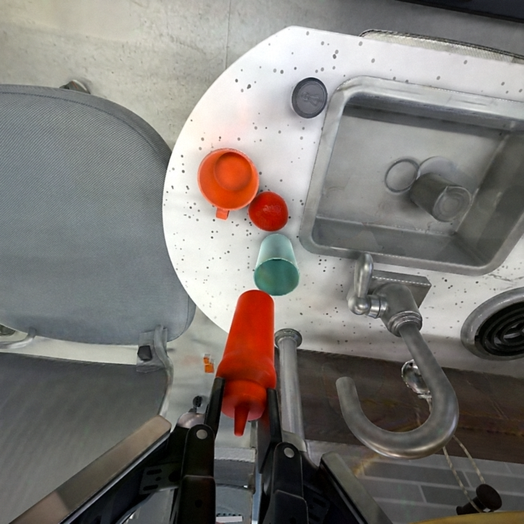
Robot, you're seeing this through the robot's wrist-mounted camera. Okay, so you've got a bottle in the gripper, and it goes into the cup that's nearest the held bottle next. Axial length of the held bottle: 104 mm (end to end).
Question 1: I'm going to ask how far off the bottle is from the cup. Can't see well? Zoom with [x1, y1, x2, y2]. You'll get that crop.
[150, 200, 390, 440]
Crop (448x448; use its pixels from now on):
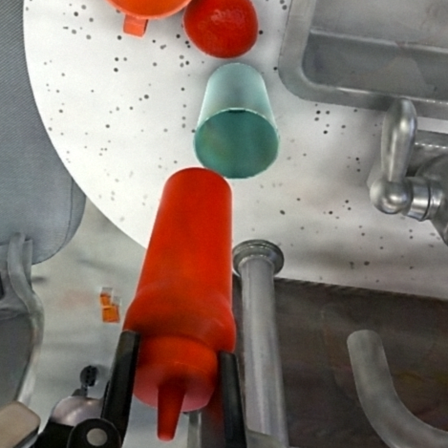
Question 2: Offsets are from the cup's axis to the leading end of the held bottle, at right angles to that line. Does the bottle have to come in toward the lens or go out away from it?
out
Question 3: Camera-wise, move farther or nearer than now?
Farther
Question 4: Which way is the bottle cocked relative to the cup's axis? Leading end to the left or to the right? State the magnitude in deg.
2° right
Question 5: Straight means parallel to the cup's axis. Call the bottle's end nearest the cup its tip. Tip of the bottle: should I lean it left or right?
Left.
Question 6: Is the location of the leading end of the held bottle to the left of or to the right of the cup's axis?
Left
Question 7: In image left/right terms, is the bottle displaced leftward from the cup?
Yes
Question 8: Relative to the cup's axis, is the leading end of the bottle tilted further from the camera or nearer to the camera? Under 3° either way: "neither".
neither
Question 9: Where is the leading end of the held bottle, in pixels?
(197, 192)
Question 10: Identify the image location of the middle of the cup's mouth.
(236, 145)
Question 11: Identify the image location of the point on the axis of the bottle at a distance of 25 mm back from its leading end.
(192, 233)
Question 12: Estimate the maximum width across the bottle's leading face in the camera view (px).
69
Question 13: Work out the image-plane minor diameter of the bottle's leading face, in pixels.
53
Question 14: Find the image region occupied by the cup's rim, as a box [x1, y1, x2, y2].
[195, 109, 278, 178]
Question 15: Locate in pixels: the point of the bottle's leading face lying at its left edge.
(163, 190)
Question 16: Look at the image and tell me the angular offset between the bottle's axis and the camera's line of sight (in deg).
41
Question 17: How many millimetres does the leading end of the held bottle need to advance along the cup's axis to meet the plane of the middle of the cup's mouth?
56 mm
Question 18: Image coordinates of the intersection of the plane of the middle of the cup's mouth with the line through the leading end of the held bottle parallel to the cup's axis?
(203, 126)
